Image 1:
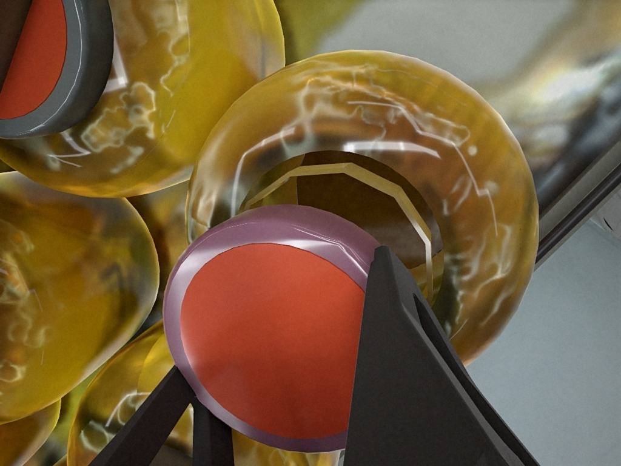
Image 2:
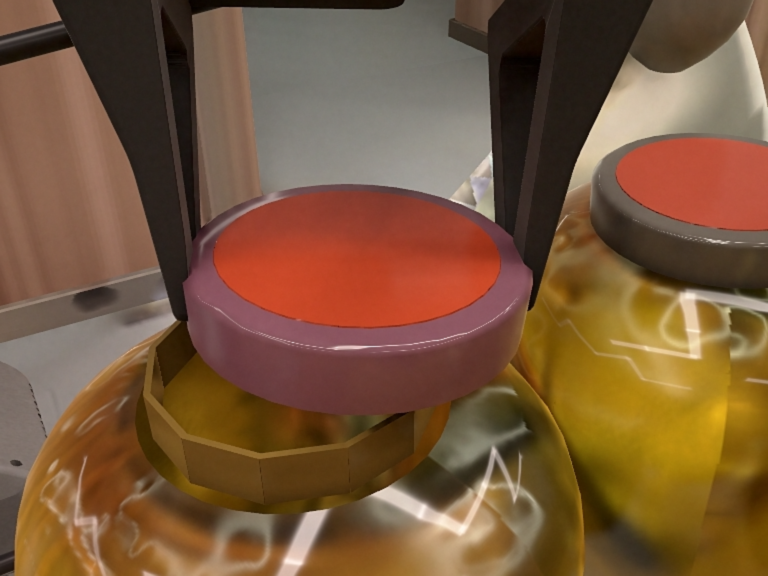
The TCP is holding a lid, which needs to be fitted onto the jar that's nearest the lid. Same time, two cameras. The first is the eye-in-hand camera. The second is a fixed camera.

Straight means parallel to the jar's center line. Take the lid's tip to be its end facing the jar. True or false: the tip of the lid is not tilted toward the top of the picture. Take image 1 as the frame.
False
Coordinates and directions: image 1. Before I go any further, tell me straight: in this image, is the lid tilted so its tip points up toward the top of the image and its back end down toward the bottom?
Yes
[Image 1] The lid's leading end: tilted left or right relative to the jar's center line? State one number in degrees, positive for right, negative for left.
2.0
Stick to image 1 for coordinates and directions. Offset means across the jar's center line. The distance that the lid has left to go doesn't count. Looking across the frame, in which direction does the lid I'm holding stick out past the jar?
To the left.
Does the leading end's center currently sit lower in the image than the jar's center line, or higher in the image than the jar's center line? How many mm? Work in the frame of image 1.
lower, 14.4 mm
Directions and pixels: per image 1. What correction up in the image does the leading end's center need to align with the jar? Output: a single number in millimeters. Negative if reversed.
14.4
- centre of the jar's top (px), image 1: [325, 272]
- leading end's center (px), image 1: [295, 320]
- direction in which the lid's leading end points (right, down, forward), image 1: [0.28, -0.31, 0.91]
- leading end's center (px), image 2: [356, 309]
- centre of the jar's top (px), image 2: [292, 353]
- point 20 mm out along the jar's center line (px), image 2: [285, 273]
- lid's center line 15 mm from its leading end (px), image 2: [357, 248]
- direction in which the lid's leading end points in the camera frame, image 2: [-0.04, 0.86, 0.51]
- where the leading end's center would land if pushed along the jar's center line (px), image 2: [357, 327]
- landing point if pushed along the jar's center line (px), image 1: [300, 313]
